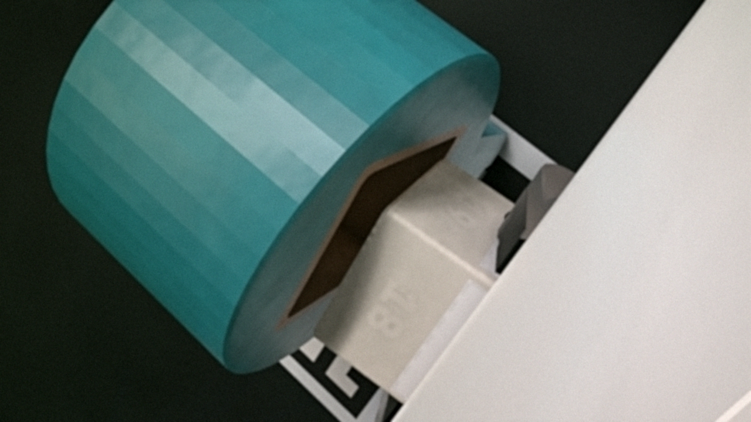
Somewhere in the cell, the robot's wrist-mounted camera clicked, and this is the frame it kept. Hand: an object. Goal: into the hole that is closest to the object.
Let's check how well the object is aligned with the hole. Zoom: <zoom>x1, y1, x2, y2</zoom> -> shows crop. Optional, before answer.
<zoom>210, 50, 570, 410</zoom>
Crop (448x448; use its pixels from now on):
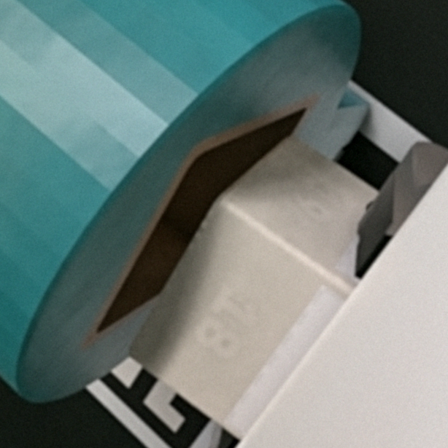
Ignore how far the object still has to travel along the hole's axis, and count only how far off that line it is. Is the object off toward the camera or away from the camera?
toward the camera
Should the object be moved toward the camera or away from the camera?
away from the camera
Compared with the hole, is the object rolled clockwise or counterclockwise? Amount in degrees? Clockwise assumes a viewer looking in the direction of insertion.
Clockwise, 1°
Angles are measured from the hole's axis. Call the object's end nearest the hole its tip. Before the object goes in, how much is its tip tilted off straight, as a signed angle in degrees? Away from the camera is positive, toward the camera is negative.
-6°
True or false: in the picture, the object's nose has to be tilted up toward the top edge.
True
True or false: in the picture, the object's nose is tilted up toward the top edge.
False
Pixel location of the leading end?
[211, 238]
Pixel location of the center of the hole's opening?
[205, 216]
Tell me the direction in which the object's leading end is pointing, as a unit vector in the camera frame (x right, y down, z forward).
[-0.81, -0.57, 0.15]
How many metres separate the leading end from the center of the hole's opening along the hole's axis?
0.0035 m
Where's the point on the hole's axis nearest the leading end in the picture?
[222, 231]
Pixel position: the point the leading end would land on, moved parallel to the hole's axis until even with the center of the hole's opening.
[193, 223]
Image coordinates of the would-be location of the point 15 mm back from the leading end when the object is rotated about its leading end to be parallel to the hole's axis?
[288, 305]
